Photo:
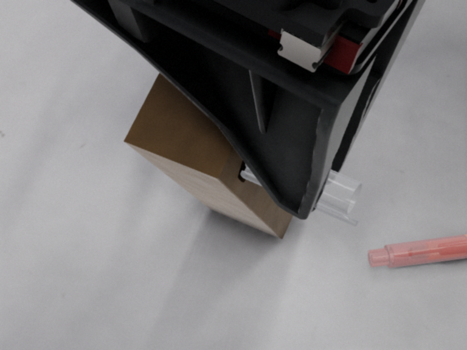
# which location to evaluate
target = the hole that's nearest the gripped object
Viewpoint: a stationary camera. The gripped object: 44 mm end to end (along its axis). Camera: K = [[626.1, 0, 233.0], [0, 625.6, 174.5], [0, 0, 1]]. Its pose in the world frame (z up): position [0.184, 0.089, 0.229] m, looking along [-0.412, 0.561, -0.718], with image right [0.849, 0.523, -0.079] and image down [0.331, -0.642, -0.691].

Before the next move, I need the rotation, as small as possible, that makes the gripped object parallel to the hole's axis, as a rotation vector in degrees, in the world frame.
[0, -5, 1]
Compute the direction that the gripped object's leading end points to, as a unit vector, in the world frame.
[-1.00, 0.01, 0.08]
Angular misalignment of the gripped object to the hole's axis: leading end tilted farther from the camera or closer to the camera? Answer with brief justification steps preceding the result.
If it were straight, the gripped object would be seen about 67° from end-on
It's seen about 70° from end-on
Its tail end leans 70 - 67 = 3° farther from the camera, so its leading end points closer to the camera
Answer: Closer
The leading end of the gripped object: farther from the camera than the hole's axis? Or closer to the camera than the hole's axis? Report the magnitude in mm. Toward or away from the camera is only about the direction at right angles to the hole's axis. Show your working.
Leading end at (251, 157), hole at (251, 157)
Gap along the axis ≈ 0.8 mm
Pushed straight in, it lands at (249, 156)
Its miss has a component of 2.2 px closer to the camera
Scale that way ≈ 1.11 px/mm
Offset = 2.2 / 1.11 = 2.0 mm
Answer: Closer, 2.0 mm
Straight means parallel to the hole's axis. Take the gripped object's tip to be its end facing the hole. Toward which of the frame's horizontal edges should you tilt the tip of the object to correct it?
Toward the bottom edge
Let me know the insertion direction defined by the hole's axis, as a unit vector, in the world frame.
[-1.00, 0.00, 0.00]
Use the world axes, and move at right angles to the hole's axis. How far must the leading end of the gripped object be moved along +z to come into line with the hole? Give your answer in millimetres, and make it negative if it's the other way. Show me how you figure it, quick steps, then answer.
Move down in the image ≈ 0.1 mm, along [0.00, -0.76, -0.65]
Move farther from the camera ≈ 1.9 mm, along [0.00, 0.65, -0.76]
z: 0.1 × -0.65 + 1.9 × -0.76 = -1.5 mm
Answer: -1.5
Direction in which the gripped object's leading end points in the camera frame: [-0.85, -0.40, 0.36]
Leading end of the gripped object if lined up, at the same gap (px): (253, 158)
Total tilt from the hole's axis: 5°
